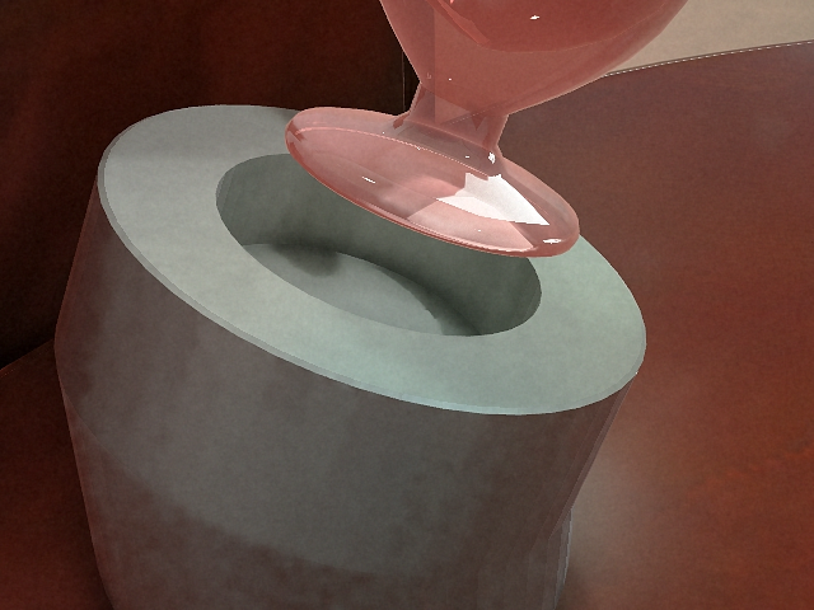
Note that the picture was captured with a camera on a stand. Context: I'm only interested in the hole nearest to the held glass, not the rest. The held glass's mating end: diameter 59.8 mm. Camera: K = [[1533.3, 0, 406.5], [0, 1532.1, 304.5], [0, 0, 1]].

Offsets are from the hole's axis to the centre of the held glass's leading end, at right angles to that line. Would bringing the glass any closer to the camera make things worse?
No
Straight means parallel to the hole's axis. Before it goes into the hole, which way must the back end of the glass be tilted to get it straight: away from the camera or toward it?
The back end must be tilted 7° toward the camera.
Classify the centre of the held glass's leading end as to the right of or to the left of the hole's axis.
Right
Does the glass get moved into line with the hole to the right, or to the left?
left
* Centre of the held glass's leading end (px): (429, 191)
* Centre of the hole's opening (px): (381, 238)
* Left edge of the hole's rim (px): (221, 177)
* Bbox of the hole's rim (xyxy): [216, 154, 541, 336]
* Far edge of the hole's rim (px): (406, 176)
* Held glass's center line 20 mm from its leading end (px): (465, 95)
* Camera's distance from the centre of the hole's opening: 28.5 cm
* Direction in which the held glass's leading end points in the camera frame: [-0.33, 0.88, 0.35]
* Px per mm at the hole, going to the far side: 2.3
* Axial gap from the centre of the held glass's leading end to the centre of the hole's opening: 5.8 mm
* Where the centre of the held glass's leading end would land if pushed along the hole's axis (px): (419, 216)
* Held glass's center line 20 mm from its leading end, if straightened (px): (464, 99)
